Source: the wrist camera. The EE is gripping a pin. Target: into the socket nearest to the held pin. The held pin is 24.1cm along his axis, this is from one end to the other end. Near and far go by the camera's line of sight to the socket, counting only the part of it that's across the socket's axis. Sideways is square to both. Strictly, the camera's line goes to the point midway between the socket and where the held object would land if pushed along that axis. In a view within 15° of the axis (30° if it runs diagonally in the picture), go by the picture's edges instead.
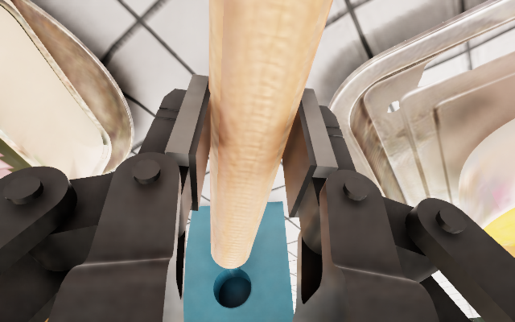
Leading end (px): (230, 250)
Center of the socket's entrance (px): (232, 287)
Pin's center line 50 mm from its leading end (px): (236, 214)
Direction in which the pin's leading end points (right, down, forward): [-0.14, 0.63, 0.77]
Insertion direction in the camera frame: [0.08, 0.65, 0.75]
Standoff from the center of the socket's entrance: 25.7 mm
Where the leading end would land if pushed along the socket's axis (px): (236, 264)
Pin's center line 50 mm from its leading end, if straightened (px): (215, 211)
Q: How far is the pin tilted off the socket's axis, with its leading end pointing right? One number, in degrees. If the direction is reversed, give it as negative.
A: -10
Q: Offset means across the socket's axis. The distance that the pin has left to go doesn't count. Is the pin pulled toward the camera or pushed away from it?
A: pushed
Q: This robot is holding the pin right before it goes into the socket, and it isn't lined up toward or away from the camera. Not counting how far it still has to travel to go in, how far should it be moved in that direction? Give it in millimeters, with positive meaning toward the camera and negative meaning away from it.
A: +12.9 mm
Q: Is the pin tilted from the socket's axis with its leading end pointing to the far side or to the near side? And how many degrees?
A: Far side, 7°
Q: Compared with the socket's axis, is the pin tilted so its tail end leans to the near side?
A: Yes
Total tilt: 13°
